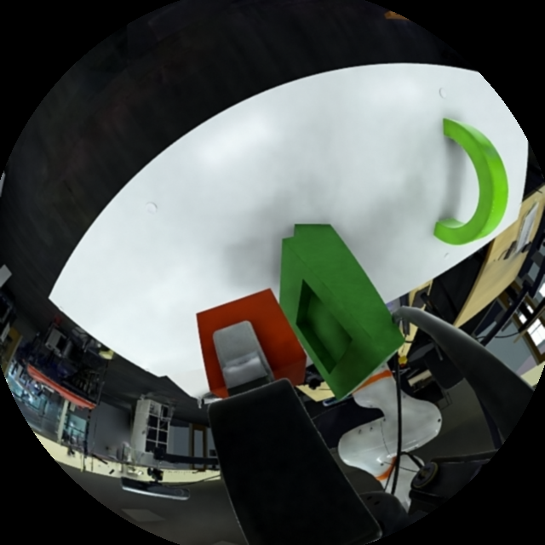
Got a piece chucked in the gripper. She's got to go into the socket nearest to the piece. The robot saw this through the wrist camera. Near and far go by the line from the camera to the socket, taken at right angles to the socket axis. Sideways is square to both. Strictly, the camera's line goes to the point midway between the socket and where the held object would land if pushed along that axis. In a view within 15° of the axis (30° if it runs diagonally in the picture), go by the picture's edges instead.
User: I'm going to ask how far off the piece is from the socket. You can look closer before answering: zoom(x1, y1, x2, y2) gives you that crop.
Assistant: zoom(200, 200, 410, 410)
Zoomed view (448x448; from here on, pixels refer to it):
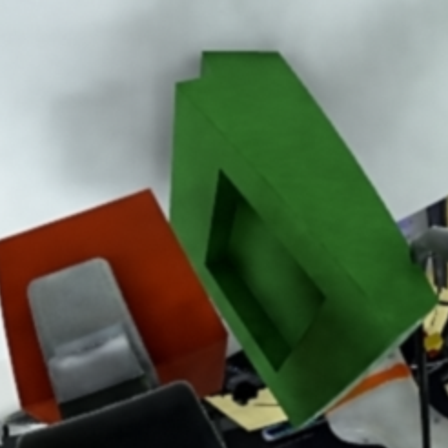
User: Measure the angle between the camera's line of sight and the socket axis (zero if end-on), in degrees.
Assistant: 65
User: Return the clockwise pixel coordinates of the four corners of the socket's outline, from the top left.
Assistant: [219, 167], [326, 297], [276, 373], [204, 264]
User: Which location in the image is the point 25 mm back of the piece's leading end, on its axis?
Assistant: [112, 325]
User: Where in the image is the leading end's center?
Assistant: [189, 296]
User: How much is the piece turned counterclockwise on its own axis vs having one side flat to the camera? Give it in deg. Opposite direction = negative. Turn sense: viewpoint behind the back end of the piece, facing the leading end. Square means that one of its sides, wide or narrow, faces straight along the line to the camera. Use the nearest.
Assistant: 27
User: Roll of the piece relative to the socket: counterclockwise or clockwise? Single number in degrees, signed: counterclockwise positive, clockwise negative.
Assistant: 0
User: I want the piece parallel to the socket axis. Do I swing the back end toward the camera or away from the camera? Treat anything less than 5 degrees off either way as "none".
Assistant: Toward
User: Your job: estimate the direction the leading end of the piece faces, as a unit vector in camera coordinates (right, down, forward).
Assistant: [0.93, -0.31, 0.20]
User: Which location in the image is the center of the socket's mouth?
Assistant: [251, 277]
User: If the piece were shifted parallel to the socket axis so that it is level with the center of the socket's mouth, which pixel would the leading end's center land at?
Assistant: [249, 271]
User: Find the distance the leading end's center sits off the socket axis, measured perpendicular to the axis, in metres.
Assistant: 0.0024
